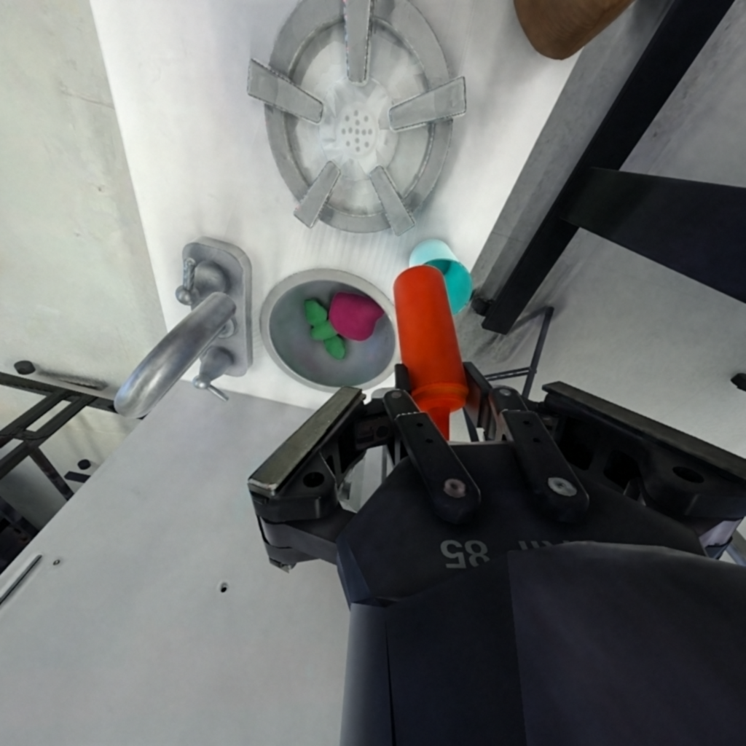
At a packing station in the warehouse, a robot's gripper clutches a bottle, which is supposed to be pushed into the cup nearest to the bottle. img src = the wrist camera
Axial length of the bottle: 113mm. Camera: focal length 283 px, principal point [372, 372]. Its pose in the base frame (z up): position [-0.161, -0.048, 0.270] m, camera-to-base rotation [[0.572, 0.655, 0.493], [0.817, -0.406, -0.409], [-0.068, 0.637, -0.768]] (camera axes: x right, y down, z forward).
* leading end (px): [418, 284]
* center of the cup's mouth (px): [438, 291]
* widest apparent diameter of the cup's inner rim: 65 px
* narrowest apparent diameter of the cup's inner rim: 57 px
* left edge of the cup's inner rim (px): [407, 299]
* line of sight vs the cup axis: 25 degrees
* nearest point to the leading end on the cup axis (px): [440, 297]
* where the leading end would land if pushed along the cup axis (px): [417, 279]
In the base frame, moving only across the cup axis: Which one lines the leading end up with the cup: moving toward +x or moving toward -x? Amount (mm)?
16.7 mm +x
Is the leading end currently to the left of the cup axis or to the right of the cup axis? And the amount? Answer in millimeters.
12.9 mm left
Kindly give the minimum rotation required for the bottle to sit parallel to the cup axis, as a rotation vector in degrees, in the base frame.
[-7, -21, 0]
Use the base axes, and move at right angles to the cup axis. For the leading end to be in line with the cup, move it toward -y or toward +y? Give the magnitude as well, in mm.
8.3 mm +y
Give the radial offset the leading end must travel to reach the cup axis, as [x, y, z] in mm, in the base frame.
[16.7, 8.3, 0.0]
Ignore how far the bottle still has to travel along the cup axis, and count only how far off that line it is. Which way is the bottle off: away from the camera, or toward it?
toward
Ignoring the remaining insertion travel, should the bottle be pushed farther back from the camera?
Yes.
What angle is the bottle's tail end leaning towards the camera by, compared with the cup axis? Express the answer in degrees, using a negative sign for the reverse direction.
-22
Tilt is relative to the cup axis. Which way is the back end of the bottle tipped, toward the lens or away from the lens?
Away from the lens
